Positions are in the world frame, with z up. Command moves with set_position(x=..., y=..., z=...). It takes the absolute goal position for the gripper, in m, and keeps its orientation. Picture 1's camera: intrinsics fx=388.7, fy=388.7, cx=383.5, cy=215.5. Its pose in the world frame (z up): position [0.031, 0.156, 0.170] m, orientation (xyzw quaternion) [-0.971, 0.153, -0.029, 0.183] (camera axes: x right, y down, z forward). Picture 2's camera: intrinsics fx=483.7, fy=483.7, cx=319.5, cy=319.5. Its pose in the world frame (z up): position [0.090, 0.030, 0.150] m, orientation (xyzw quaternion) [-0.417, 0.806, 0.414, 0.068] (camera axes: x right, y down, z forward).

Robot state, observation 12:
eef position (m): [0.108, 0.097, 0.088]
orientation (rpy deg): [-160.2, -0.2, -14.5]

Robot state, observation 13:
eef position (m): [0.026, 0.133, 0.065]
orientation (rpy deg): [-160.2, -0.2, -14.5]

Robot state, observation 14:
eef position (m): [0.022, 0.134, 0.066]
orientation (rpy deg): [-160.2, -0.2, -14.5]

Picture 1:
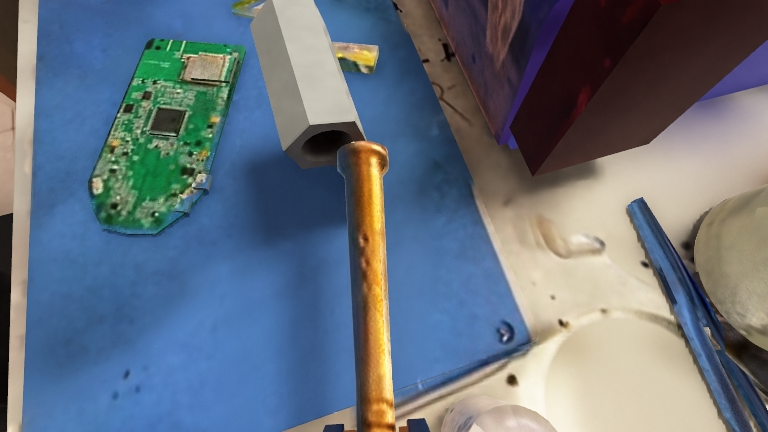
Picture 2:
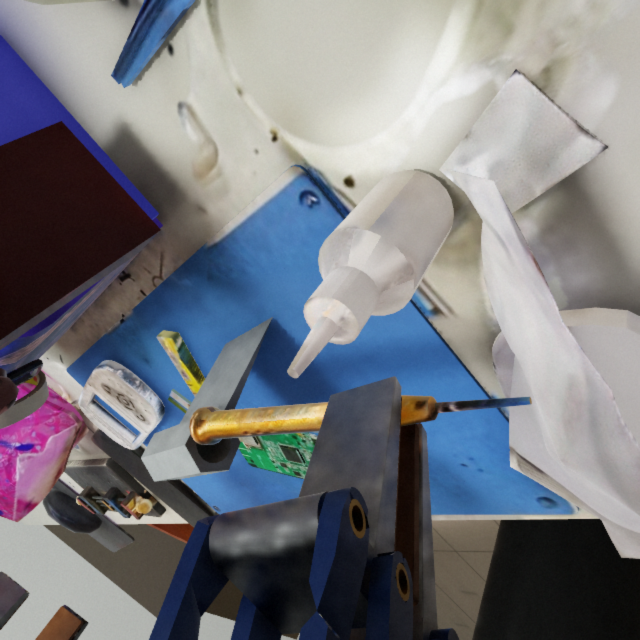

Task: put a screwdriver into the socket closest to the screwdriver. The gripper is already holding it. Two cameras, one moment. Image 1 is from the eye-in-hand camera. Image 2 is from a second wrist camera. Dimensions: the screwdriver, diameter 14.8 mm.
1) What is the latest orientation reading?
[-160.2, -0.2, -14.5]

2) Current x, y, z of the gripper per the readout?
[0.022, 0.134, 0.066]
